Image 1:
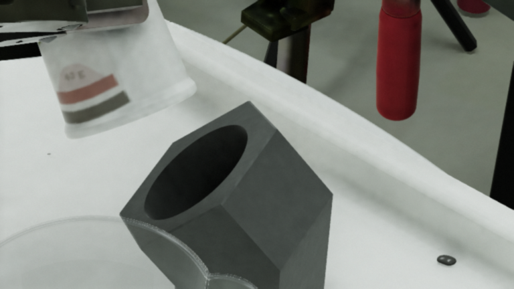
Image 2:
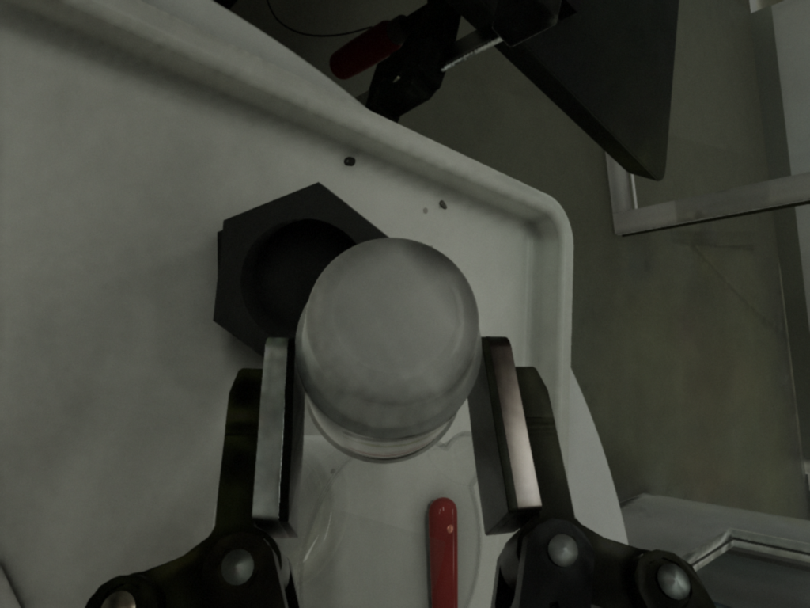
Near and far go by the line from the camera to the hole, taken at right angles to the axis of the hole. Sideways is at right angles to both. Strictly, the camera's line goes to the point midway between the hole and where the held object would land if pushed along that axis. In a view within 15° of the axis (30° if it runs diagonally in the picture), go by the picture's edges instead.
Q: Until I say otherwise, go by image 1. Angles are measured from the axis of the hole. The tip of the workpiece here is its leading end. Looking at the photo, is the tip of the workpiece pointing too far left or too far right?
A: It's pointing too far left.
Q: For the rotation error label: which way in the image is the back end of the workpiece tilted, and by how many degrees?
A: Right, 21°
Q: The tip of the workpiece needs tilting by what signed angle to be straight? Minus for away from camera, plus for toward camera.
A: -15°
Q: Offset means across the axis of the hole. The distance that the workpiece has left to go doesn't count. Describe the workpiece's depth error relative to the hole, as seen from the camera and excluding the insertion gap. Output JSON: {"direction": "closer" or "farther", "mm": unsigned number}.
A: {"direction": "closer", "mm": 36.0}
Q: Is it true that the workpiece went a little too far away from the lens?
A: No
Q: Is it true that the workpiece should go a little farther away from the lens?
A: Yes
